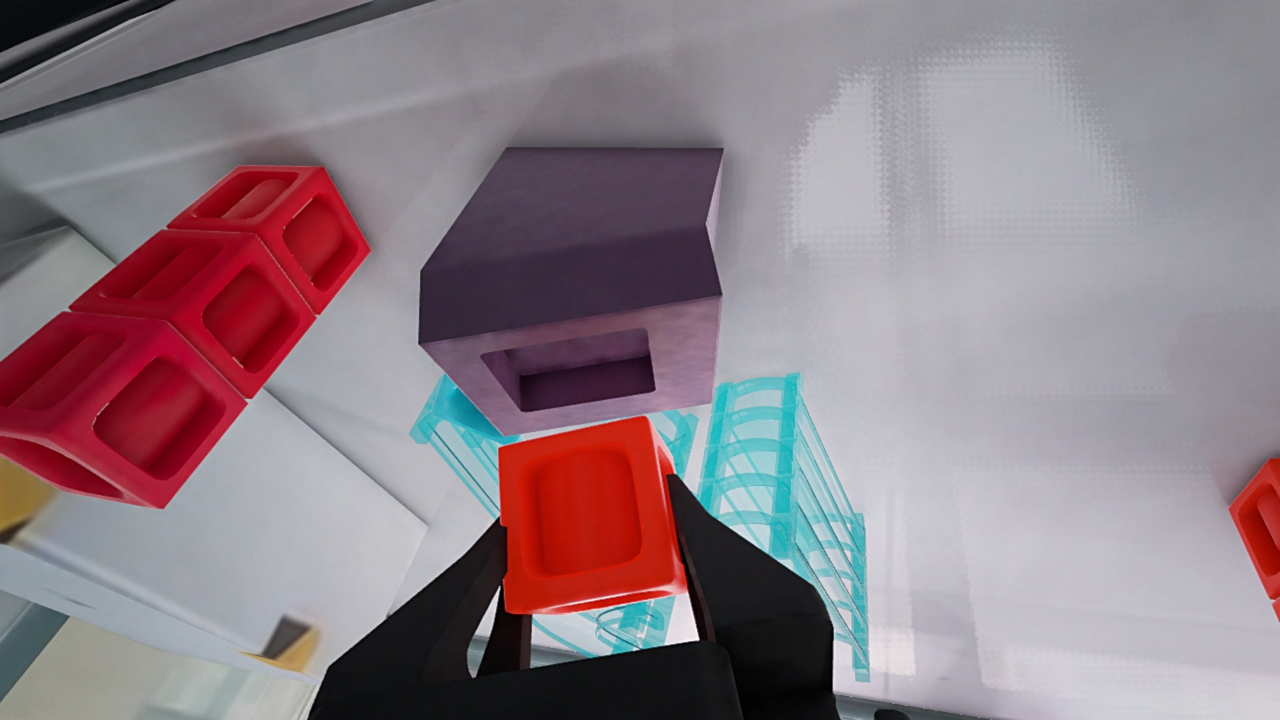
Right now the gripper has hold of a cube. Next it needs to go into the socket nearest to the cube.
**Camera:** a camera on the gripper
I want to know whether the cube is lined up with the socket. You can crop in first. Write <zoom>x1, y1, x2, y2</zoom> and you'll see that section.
<zoom>330, 270, 780, 720</zoom>
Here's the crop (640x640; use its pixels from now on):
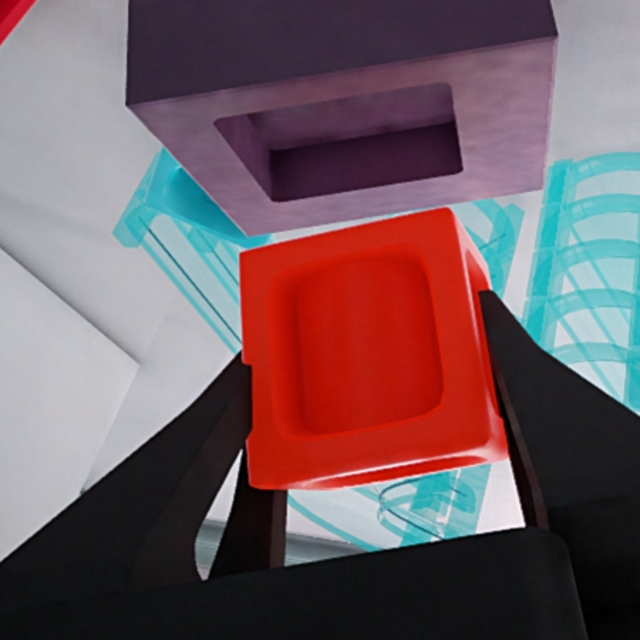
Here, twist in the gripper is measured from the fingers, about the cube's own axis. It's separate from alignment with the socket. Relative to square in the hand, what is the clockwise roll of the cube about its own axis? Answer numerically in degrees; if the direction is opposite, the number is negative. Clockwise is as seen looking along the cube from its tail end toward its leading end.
-7
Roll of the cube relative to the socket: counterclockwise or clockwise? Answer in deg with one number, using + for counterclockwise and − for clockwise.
7
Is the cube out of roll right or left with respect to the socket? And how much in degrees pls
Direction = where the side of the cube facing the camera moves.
Left, 7°
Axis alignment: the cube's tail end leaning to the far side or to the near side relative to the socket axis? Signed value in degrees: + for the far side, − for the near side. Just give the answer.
0
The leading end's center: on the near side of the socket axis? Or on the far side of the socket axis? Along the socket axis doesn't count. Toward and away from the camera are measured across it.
Far side
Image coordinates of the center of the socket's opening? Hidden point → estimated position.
[351, 149]
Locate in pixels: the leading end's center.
[372, 255]
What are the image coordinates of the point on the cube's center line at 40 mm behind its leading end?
[396, 449]
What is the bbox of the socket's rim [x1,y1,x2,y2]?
[209, 80, 464, 203]
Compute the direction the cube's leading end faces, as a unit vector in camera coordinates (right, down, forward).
[-0.15, -0.89, 0.43]
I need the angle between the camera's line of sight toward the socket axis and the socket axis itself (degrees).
65°
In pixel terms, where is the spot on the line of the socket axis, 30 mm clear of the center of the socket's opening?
[364, 276]
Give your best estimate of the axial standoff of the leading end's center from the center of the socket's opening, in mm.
25 mm
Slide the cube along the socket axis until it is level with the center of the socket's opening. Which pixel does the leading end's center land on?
[361, 152]
